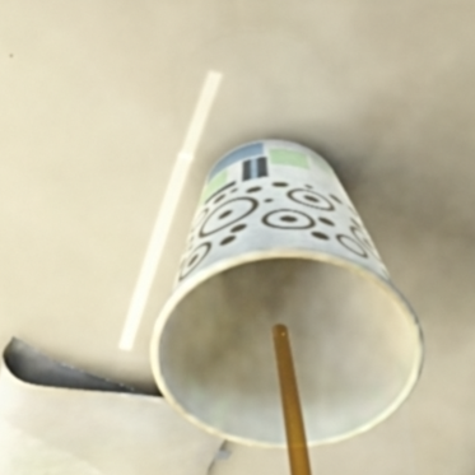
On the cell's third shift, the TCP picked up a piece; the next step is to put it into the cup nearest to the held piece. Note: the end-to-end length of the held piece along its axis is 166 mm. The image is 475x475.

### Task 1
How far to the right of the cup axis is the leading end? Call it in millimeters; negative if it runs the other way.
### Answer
-2
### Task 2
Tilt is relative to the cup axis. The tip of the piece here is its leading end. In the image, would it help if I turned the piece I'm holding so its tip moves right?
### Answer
Yes
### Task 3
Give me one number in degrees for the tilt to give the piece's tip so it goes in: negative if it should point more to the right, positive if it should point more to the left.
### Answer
-2°
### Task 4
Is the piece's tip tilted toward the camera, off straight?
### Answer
No.
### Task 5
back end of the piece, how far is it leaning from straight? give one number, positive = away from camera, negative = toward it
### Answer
-4°
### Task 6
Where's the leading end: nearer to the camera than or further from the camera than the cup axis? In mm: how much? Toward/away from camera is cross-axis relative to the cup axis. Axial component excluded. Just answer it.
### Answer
34 mm nearer
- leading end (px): (279, 329)
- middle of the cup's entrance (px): (289, 361)
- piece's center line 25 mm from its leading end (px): (288, 383)
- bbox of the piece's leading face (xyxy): [270, 322, 288, 336]
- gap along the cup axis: 24 mm
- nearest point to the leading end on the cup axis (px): (293, 412)
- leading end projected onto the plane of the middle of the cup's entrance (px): (274, 280)
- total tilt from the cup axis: 5°
